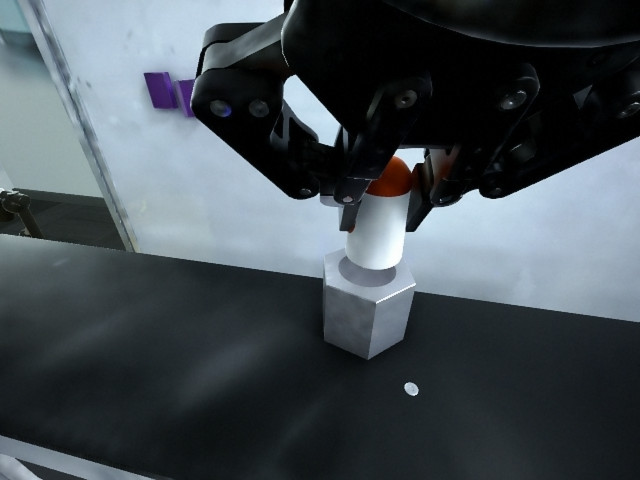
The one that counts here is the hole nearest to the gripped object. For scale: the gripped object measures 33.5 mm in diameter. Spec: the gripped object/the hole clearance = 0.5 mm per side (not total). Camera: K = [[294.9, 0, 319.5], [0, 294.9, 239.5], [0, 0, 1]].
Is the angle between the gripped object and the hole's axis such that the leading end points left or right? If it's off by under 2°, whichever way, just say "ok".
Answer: ok
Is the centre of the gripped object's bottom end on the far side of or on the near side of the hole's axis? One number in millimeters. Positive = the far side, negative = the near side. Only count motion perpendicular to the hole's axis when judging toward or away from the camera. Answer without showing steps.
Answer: 5.9
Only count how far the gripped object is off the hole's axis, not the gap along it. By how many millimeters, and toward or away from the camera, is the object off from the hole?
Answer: 5.9 mm away from the camera.
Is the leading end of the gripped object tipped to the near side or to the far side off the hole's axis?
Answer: far side
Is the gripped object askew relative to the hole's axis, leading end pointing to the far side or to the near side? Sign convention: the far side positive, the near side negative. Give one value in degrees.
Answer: 4
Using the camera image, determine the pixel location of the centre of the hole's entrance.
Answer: (367, 268)
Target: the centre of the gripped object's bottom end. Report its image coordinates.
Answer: (372, 251)
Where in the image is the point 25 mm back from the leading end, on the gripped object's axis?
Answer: (377, 216)
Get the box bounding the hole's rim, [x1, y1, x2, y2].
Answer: [338, 252, 396, 287]
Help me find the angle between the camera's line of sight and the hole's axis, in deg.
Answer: 54°
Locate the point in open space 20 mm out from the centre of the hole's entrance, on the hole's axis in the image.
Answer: (370, 239)
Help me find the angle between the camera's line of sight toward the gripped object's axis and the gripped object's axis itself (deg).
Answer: 53°
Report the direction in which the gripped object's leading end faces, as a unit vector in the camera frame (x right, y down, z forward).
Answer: [-0.01, 0.81, 0.59]
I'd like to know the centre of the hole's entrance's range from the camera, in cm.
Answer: 18.1 cm
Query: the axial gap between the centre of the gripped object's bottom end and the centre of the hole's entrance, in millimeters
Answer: 8.3 mm
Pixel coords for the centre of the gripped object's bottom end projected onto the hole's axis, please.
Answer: (368, 256)
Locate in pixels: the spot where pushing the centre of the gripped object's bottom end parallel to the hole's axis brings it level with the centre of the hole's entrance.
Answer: (371, 263)
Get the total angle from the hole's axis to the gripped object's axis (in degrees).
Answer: 4°
